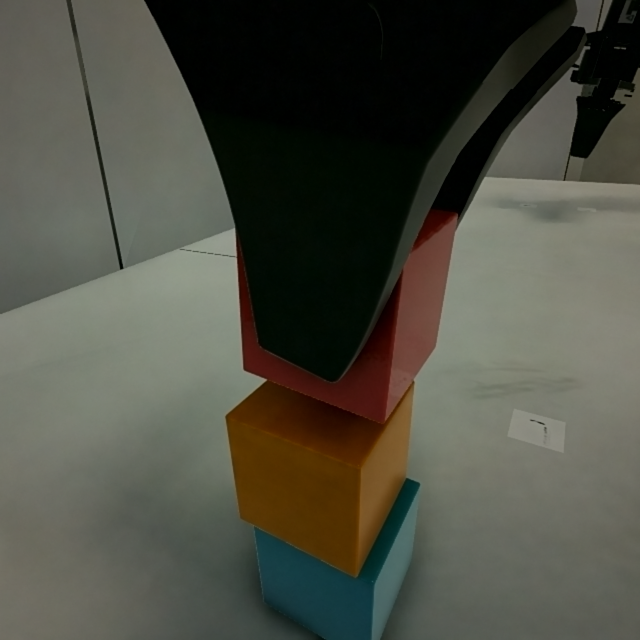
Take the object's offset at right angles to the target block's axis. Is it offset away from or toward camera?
Away

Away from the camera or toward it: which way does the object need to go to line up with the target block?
toward

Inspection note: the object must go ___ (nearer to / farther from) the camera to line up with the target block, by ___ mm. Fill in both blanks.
Nearer to, 3.5 mm

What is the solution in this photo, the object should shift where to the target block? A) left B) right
A

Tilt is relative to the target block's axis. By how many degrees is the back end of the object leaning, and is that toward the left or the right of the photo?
2.6°, toward the right.

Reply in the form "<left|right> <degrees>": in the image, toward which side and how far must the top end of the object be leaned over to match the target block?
left 2.6

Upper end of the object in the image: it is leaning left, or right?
right
